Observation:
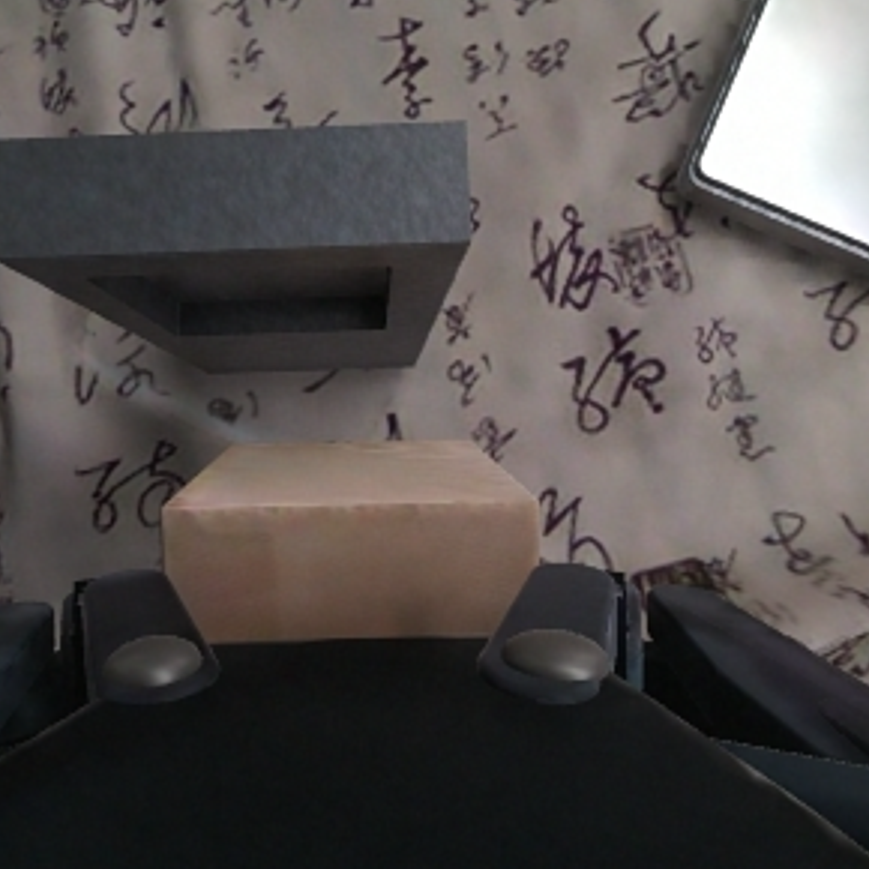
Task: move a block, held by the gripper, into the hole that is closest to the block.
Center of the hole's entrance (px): (263, 308)
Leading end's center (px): (350, 465)
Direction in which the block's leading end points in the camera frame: [-0.02, -0.99, -0.10]
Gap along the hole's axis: 38.7 mm
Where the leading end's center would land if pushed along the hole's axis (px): (344, 277)
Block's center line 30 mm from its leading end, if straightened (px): (354, 618)
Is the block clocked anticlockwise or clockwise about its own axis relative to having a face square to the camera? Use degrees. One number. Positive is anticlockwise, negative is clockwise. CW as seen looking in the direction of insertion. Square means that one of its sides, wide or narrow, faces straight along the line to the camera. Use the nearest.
0.4
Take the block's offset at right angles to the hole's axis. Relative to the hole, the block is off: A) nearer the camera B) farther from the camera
A
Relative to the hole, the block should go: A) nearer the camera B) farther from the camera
B
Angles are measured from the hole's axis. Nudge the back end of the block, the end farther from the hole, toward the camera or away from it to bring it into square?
Toward the camera
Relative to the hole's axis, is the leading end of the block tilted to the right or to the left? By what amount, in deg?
Left, 0.3°
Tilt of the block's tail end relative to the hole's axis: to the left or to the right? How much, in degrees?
Right, 0.3°
